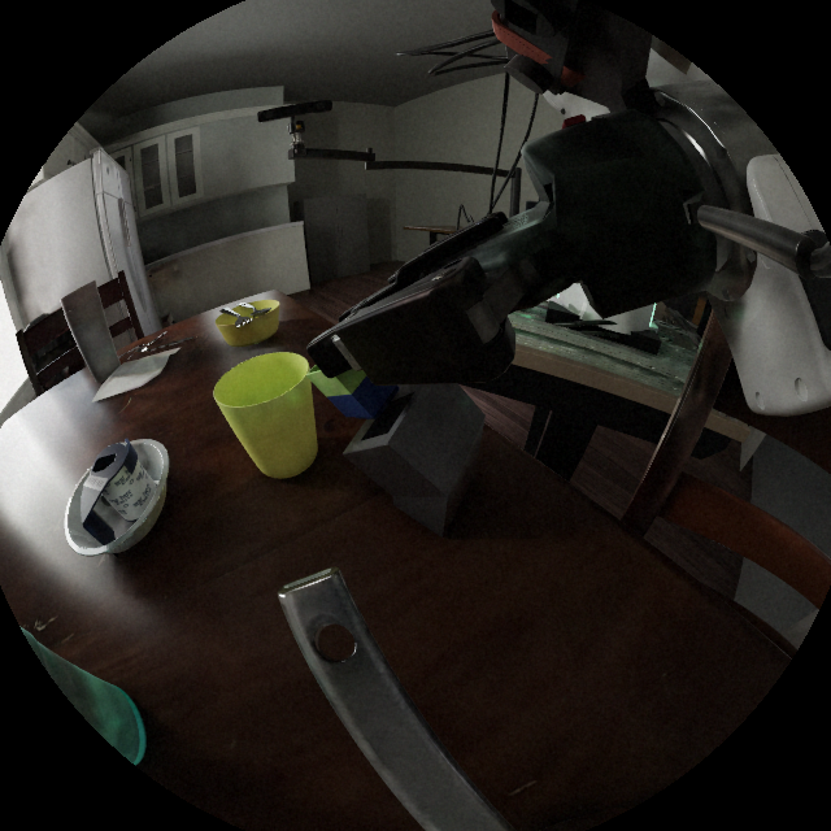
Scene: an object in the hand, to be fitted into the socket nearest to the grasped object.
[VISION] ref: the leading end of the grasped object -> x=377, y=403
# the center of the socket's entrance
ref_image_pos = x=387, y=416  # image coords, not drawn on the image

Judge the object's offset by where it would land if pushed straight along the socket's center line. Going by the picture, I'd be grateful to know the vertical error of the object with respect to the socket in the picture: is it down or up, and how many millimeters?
Up, 1.9 mm
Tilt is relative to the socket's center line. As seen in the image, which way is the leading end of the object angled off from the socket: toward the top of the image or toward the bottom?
bottom
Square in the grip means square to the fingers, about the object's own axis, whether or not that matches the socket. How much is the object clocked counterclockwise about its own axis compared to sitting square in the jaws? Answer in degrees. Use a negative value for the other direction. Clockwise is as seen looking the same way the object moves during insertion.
-19
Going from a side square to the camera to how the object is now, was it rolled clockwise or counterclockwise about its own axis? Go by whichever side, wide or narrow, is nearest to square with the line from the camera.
Counterclockwise
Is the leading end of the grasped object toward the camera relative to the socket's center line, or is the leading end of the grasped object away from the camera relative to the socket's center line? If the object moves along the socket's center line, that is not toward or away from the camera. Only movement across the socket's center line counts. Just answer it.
Away
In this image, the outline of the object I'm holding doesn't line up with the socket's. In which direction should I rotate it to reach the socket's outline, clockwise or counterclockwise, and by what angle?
Counterclockwise, 5°.
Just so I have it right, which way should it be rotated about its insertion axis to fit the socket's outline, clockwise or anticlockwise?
Anticlockwise
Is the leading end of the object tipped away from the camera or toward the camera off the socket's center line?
Away
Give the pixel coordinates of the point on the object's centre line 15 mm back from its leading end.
x=362, y=386
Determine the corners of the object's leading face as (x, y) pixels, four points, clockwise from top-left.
x=376, y=389, x=401, y=387, x=378, y=419, x=354, y=418
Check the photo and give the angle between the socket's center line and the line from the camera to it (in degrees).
74°
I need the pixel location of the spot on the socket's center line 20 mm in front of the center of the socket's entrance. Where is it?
x=363, y=394
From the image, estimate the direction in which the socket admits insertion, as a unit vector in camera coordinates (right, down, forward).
[0.67, 0.66, 0.34]
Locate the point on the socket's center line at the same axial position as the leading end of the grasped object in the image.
x=378, y=408
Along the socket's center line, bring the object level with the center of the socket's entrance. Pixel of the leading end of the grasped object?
x=385, y=410
